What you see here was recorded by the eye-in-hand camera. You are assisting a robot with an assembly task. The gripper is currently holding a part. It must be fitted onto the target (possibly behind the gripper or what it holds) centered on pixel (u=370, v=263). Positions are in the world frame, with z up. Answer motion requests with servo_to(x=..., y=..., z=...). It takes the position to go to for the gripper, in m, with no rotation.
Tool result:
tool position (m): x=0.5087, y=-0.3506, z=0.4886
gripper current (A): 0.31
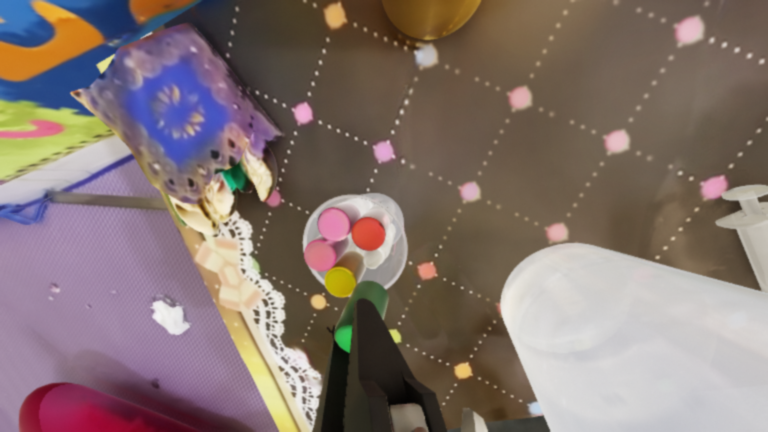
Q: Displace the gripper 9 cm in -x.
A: servo_to(x=0.4187, y=-0.3506, z=0.4886)
